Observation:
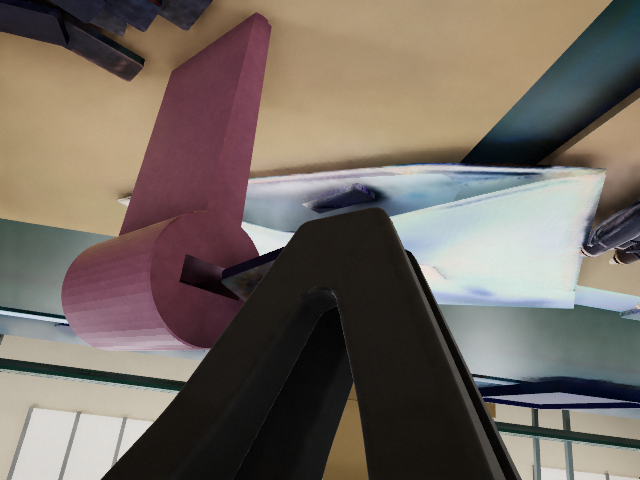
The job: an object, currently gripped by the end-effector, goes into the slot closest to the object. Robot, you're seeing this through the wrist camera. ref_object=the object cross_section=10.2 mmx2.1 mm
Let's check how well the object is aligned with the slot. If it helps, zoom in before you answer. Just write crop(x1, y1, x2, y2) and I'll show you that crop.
crop(150, 230, 300, 380)
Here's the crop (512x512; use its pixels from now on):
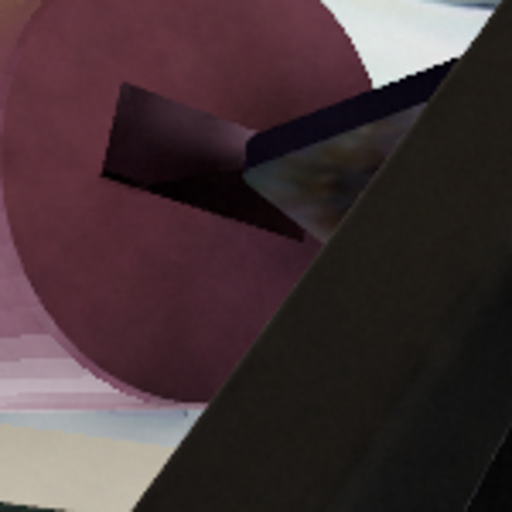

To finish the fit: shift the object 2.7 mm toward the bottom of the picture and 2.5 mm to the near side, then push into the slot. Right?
No. That move goes the wrong way. Tilt the object's rear end 10° toward the bottom of the picture and 19° to the near side, pivoting on its leading end. Turn it 11° counterclockwise, as seen from its rear end. Move the object 2.7 mm toward the top of the picture and 2.5 mm to the near side. Then push it straight in.
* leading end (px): (297, 205)
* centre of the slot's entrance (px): (216, 165)
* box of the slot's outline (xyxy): [100, 80, 319, 242]
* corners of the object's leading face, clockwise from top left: (239, 140), (353, 233), (351, 265), (234, 173)
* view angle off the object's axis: 58°
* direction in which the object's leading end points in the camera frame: [-0.88, 0.33, 0.34]
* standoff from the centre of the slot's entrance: 3.1 mm
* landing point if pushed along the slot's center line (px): (260, 210)
